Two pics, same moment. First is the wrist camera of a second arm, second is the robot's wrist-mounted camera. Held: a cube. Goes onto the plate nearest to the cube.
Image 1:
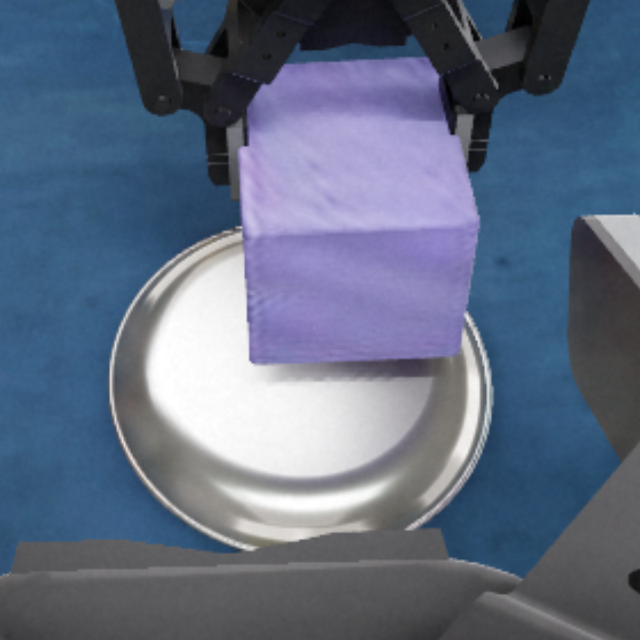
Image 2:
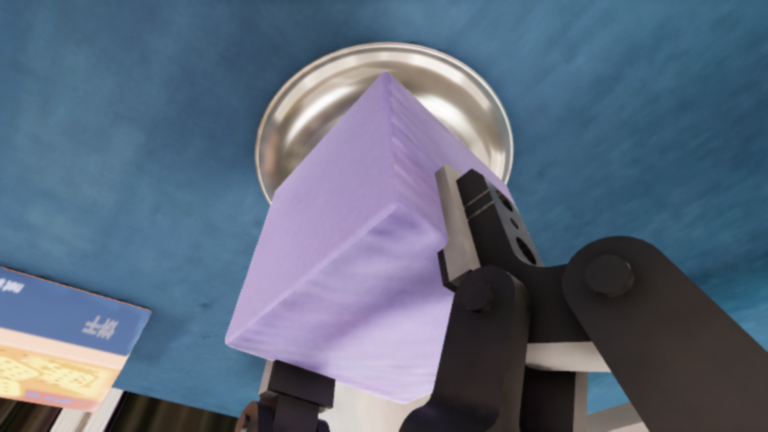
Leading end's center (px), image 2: x=390, y=187
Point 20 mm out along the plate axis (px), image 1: x=299, y=318
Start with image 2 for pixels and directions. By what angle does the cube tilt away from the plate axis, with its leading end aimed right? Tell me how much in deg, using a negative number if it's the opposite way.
1
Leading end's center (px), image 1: x=343, y=274
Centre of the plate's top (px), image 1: x=298, y=350
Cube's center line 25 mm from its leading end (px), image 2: x=393, y=227
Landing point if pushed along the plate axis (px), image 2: x=388, y=156
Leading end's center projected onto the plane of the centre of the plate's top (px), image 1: x=340, y=314
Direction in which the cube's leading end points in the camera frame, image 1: [0.05, 0.74, 0.67]
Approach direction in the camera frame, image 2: [-0.04, -0.66, 0.75]
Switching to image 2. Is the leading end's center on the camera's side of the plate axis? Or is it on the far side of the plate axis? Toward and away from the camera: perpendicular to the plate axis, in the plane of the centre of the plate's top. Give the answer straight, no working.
Camera's side
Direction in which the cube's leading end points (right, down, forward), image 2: [-0.03, -0.67, 0.74]
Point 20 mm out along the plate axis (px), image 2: x=388, y=217
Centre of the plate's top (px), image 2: x=386, y=192
